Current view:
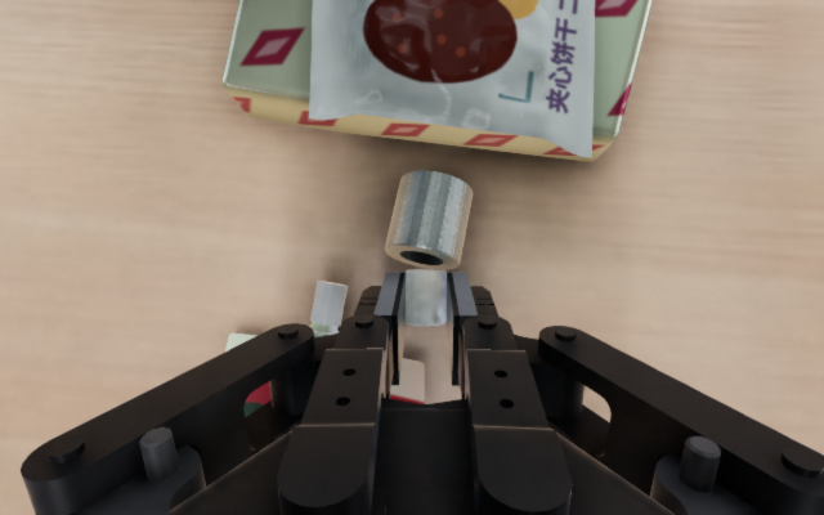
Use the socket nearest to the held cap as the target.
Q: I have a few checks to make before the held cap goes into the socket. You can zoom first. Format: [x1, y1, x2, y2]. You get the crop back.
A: [370, 240, 500, 370]
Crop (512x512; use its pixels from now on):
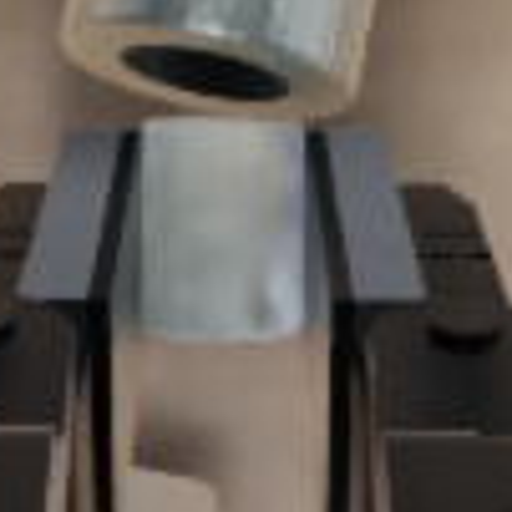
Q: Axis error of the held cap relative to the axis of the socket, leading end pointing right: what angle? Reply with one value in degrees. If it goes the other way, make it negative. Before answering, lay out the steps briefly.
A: Leading end at [222, 120]
10 mm back along its center line: [221, 232]
If it were straight, that would be at [199, 229]
The difference has a component of 22.2 px right
At about 11.35 px/mm, that's 22.2 / 11.35 = 2.0 mm
Its tail end leans asin(2.0 / 10) = 12° that way, so its leading end points left
Answer: -12
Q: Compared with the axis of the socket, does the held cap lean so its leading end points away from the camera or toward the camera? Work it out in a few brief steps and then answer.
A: If it were straight, the held cap would be seen about 77° from end-on
It's seen about 92° from end-on
Its tail end leans 92 - 77 = 15° away from the camera, so its leading end points toward the camera
Answer: Toward
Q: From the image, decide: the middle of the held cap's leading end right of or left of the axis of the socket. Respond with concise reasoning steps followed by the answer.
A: Leading end at [222, 120], socket at [205, 74]
Gap along the axis ≈ 3.4 mm
Pushed straight in, it lands at [229, 84]
Its miss has a component of 25.9 px right
Scale that way ≈ 11.25 px/mm
Offset = 25.9 / 11.25 = 2.3 mm
Answer: Right
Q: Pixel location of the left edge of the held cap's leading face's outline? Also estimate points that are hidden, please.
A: [140, 119]
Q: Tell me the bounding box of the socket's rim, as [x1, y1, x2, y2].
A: [119, 45, 291, 101]
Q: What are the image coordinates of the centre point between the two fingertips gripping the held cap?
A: [223, 264]
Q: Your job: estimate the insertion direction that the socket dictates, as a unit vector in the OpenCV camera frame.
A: [0.20, -0.95, 0.25]
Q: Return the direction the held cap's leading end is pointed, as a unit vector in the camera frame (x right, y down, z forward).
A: [0.01, -1.00, 0.00]
